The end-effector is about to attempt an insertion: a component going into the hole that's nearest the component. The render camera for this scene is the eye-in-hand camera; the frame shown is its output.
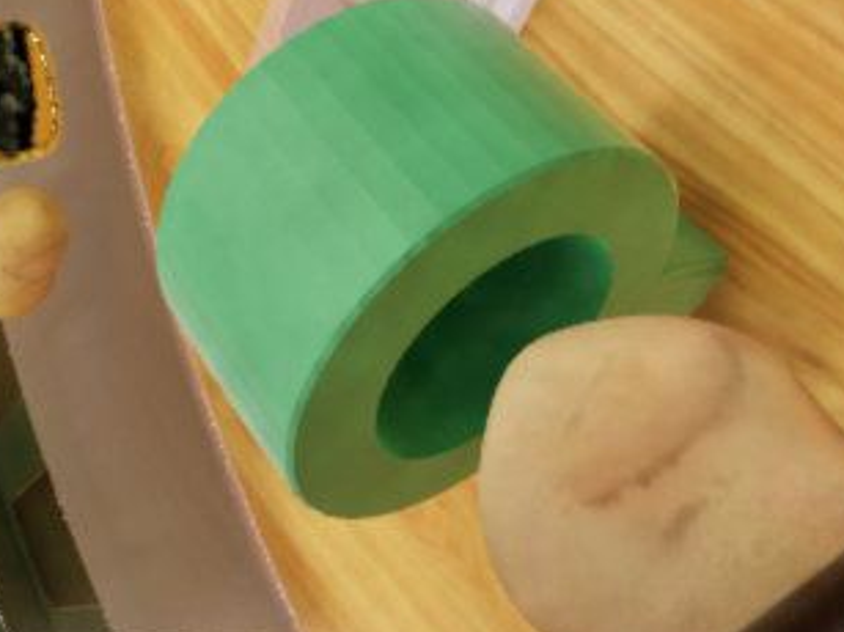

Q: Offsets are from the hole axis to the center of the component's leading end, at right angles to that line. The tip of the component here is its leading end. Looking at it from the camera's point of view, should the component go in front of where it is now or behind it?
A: behind
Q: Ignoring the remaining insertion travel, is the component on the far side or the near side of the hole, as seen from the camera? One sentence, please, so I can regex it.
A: It is on the near side.
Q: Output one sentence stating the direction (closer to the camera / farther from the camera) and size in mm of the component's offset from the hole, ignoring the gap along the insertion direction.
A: The component is 13 mm closer to the camera.
